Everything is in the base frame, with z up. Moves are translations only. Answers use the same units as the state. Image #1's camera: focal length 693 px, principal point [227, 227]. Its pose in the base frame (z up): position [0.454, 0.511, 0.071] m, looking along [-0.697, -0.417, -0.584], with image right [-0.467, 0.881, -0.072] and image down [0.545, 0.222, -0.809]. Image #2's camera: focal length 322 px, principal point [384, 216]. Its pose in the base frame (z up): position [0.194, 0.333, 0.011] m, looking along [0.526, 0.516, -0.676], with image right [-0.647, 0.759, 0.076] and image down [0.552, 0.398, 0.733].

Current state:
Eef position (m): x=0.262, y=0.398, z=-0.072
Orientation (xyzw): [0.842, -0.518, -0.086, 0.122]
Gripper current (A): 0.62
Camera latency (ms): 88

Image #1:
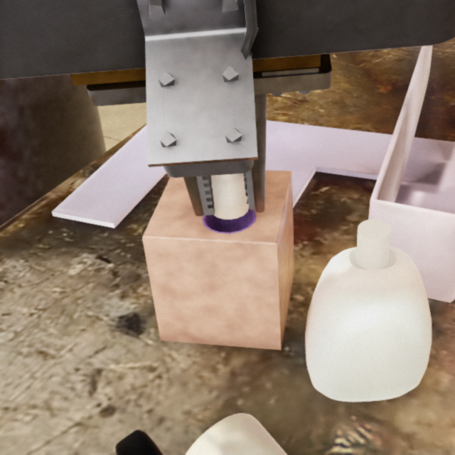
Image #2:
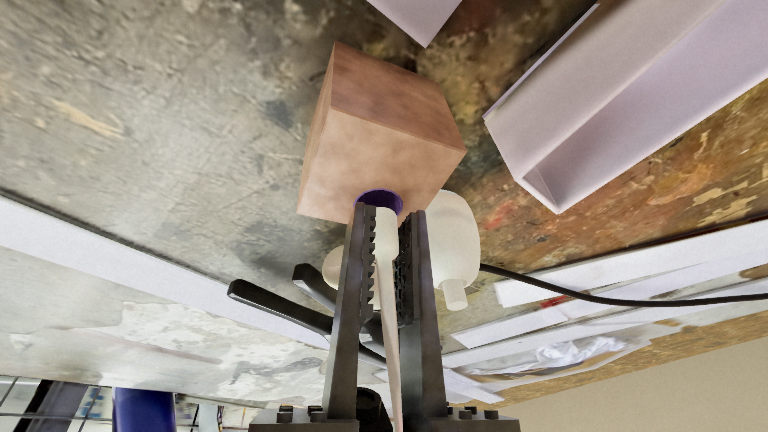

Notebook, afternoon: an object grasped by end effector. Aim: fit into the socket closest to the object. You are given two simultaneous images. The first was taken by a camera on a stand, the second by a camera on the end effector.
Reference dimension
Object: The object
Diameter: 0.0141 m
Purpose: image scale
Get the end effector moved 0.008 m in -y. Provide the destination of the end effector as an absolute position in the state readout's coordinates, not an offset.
x=0.262, y=0.390, z=-0.072
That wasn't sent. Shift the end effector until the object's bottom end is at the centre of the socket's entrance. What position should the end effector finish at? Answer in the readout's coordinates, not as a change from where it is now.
x=0.261, y=0.397, z=-0.077
